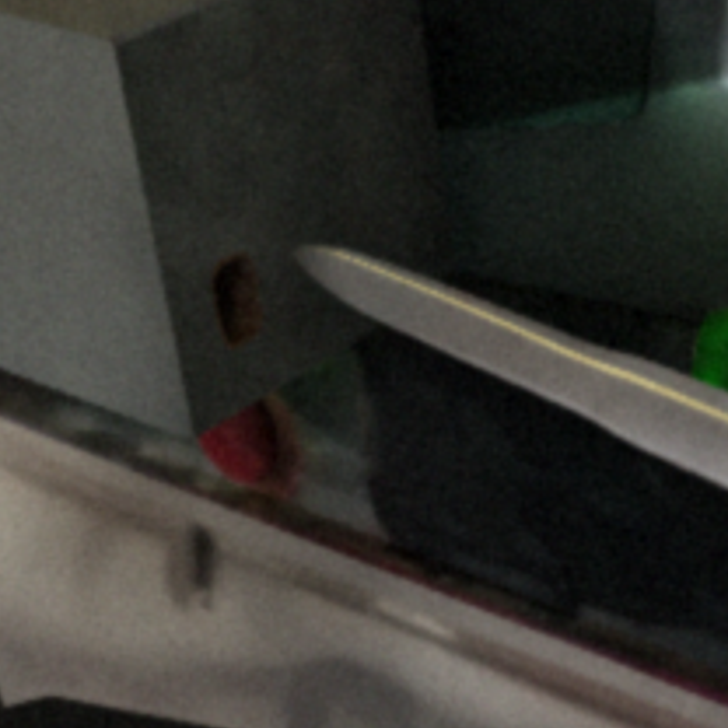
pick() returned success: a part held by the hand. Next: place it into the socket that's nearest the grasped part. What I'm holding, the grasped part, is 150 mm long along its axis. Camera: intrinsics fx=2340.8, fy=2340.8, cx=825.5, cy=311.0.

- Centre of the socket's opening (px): x=237, y=300
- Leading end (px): x=296, y=254
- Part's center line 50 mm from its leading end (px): x=617, y=392
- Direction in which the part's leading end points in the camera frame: [-0.62, -0.21, 0.75]
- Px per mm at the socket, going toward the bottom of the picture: 11.8
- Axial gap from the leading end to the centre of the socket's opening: 1 mm
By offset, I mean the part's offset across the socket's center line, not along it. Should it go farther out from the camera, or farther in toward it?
Farther in toward the camera, 4 mm.
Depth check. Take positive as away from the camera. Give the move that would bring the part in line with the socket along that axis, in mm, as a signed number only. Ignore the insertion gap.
-4
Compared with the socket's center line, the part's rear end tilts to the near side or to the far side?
Near side
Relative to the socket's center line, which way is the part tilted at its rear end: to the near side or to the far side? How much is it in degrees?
Near side, 18 deg
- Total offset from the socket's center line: 7 mm
